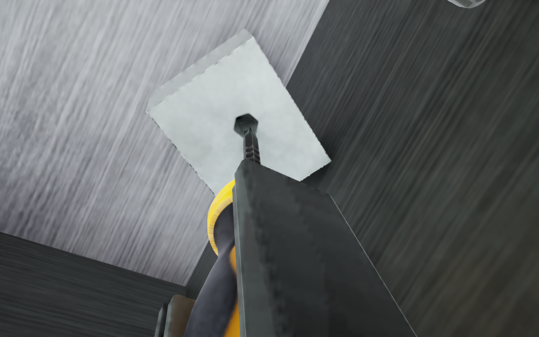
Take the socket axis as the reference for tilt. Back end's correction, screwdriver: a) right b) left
a
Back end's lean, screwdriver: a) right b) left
b
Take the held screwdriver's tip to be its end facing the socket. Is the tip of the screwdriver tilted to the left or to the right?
The tip is tilted to the right.
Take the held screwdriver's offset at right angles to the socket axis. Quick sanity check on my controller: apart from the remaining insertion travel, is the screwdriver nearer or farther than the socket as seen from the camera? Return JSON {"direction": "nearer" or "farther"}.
{"direction": "nearer"}
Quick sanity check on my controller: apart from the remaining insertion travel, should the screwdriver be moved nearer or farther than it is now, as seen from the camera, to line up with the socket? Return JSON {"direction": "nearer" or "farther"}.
{"direction": "farther"}
